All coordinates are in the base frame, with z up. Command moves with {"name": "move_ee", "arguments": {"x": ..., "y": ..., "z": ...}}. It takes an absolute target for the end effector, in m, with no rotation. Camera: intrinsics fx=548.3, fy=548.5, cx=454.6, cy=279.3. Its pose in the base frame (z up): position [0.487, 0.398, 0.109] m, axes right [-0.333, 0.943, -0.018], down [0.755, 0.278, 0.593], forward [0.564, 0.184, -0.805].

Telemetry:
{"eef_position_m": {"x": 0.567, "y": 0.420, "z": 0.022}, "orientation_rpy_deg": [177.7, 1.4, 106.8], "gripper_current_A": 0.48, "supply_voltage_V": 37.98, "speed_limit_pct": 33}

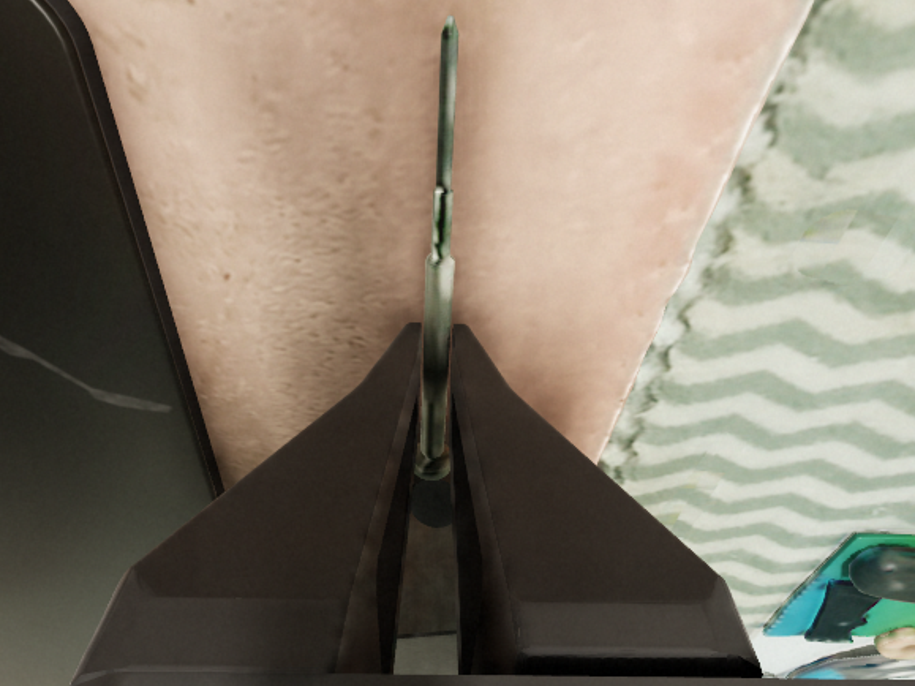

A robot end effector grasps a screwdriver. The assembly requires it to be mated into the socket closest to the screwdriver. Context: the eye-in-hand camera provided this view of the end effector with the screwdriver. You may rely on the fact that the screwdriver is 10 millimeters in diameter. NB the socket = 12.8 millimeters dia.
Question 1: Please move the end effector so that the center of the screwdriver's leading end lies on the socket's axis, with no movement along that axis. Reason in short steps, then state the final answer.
Now at {"x": 0.567, "y": 0.420, "z": 0.022}
Move by {"x": 0.000, "y": 0.002, "z": 0.008}
x: 0.567 + 0.000 = 0.567
y: 0.420 + 0.002 = 0.422
z: 0.022 + 0.008 = 0.030
Final answer: {"name": "move_ee", "arguments": {"x": 0.567, "y": 0.422, "z": 0.030}}

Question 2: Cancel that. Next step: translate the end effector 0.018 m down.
{"name": "move_ee", "arguments": {"x": 0.567, "y": 0.420, "z": 0.004}}
